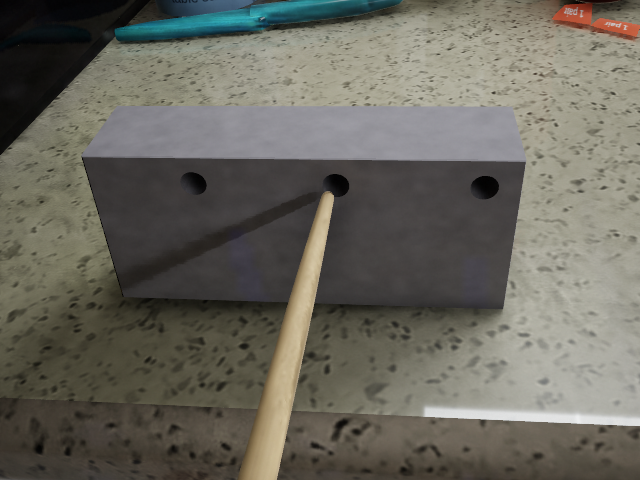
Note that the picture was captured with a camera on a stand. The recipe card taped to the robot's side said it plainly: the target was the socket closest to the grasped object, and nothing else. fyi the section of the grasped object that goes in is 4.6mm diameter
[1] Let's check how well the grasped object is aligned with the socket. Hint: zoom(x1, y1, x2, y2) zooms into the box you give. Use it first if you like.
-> zoom(290, 150, 390, 250)
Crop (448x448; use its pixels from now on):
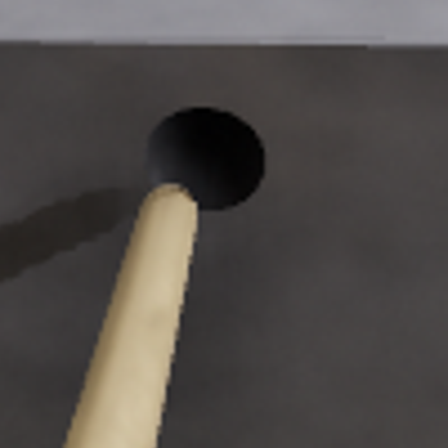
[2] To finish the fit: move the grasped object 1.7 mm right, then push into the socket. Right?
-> Not yet. Tilt the grasped object's tail end 2.4° right and 4.3° away from the camera, pivoting on its leading end. Then make that move, and guide it straight in.
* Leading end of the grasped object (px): (172, 197)
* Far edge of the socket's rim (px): (196, 210)
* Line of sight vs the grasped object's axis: 29.9°
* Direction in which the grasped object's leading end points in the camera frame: [0.13, -0.54, 0.83]
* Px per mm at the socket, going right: 15.6
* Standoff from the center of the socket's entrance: 3.3 mm
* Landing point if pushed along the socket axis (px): (177, 169)
